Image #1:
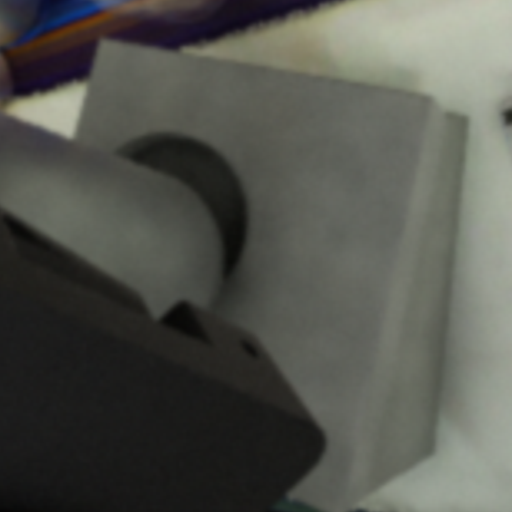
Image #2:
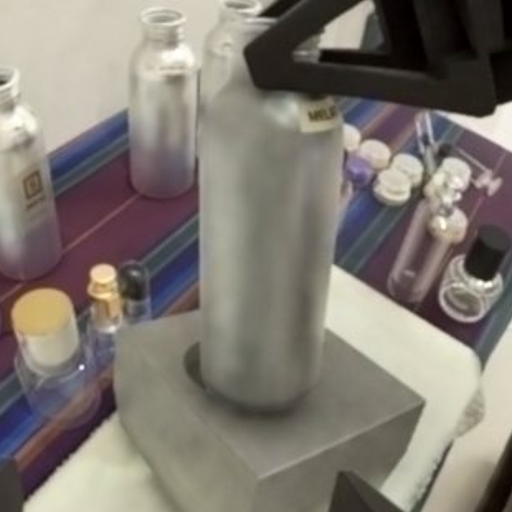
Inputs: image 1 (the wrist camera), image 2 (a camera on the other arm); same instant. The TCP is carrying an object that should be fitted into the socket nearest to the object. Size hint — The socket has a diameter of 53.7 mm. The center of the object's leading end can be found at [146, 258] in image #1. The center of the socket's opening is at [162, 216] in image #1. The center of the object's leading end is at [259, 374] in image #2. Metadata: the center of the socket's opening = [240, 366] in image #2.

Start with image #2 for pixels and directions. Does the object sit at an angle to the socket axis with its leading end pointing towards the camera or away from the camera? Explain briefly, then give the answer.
If it were straight, the object would be seen about 56° from end-on
It's seen about 52° from end-on
Its rear end leans 56 - 52 = 4° towards the camera, so its leading end points away from the camera
Answer: away
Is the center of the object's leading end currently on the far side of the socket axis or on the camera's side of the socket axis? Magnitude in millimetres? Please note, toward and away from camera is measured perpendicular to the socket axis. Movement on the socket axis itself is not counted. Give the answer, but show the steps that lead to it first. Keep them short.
Image #2: leading end at [259, 374], socket at [240, 366]
Image #1: leading end at [146, 258], socket at [162, 216]
Let g be the gap along the axis, d the offset away from image #2's camera, and s the offset to the right in image #2
s ≈ 9.4 mm
In image #2 it looks -2.1 mm out along the axis: 0.83 g + 0.56 d - 0.01 s = -2.1
In image #1 it looks 2.4 mm out along the axis: 0.37 g - 0.68 d - 0.64 s = 2.4
Solving: g = 4.3 mm, d = -10.0 mm
Answer: camera's side, 10.0 mm
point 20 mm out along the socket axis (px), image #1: [137, 210]
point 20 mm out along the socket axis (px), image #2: [246, 329]
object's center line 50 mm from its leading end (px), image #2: [265, 277]
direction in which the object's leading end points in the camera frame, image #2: [0.00, 0.84, 0.55]
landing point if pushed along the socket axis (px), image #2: [257, 381]
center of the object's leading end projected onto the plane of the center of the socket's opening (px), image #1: [151, 258]
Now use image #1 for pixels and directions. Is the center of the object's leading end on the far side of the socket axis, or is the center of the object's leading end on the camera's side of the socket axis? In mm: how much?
far side, 1.7 mm
